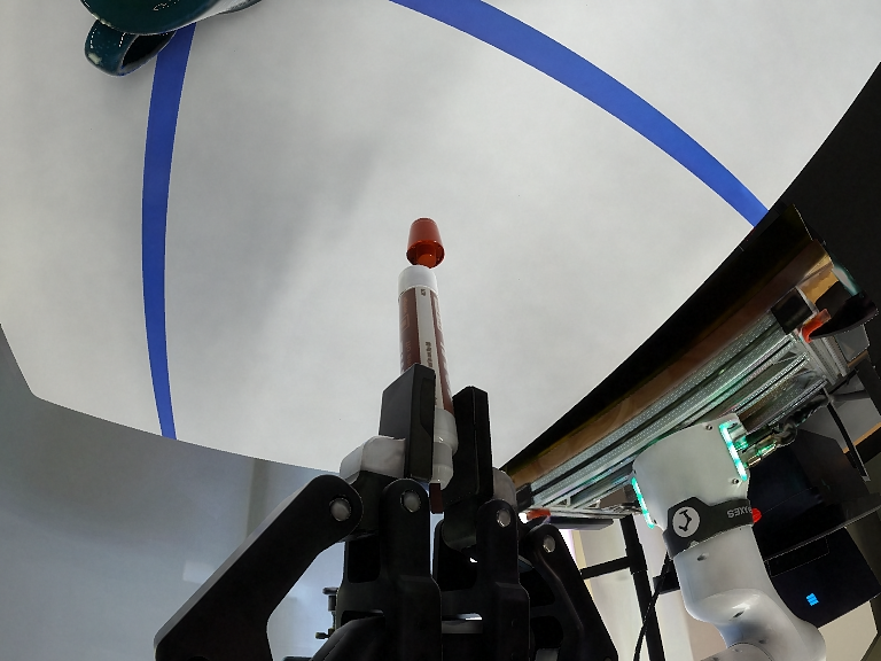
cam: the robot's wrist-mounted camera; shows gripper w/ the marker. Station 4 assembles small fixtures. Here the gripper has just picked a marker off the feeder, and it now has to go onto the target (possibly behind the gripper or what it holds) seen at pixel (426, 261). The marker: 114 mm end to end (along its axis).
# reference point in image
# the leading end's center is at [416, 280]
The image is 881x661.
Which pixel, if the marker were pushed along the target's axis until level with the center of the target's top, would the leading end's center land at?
[415, 263]

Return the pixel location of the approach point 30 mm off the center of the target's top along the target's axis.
[430, 304]

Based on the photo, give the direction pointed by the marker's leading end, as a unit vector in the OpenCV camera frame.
[-0.09, -0.65, 0.75]

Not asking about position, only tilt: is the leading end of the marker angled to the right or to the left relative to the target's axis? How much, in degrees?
1° left

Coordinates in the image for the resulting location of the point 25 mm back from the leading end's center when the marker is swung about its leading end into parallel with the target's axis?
[419, 319]

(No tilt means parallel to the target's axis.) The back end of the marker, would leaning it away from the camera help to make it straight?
Yes

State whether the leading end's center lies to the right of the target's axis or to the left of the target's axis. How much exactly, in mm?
5.3 mm left

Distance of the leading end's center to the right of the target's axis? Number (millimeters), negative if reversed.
-5.3

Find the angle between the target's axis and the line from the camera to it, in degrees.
38
